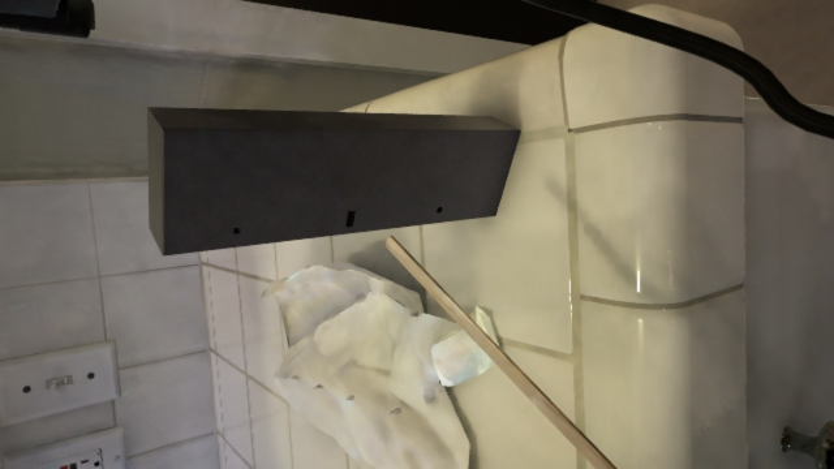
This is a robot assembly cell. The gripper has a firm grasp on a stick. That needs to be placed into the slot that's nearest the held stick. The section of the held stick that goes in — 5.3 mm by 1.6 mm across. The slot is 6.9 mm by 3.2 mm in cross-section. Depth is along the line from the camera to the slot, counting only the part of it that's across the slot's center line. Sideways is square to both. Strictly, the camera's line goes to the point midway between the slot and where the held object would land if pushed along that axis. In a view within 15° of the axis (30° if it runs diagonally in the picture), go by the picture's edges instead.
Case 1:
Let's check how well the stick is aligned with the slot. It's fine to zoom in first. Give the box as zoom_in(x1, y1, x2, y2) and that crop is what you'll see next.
zoom_in(300, 140, 470, 310)
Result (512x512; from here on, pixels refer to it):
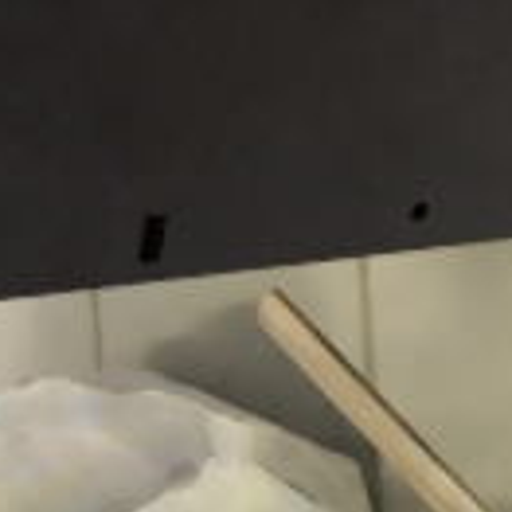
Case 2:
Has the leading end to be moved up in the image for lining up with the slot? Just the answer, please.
no
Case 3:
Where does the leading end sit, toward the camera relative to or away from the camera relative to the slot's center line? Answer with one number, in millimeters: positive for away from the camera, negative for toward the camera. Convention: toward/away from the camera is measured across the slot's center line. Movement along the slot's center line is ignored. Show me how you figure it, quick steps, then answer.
Leading end at (265, 302), slot at (152, 239)
Gap along the axis ≈ 26.3 mm
Pushed straight in, it lands at (157, 203)
Its miss has a component of 20.9 px toward the camera
Scale that way ≈ 6.01 px/mm
Offset = 20.9 / 6.01 = 3.5 mm
Answer: -3.5
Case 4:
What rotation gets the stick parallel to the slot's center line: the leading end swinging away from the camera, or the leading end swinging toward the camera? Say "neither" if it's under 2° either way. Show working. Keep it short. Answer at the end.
If it were straight, the stick would be seen about 45° from end-on
It's seen about 65° from end-on
Its back end leans 65 - 45 = 20° away from the camera, so its leading end points toward the camera
Answer: away
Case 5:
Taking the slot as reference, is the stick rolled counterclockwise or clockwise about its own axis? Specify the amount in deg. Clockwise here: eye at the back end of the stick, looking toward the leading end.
Unclear from this view: probably between 20° clockwise and 10° counterclockwise. I'd look again from closer, or from another side.
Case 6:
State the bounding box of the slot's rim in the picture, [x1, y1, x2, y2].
[138, 215, 166, 262]
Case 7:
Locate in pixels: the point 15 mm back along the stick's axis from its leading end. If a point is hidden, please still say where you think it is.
(348, 388)
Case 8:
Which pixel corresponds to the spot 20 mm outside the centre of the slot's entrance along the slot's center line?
(231, 314)
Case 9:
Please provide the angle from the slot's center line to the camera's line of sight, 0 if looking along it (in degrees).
40
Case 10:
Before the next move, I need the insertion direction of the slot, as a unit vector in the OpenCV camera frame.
[-0.56, -0.47, 0.69]
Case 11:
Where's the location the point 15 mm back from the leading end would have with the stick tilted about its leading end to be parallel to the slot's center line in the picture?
(335, 367)
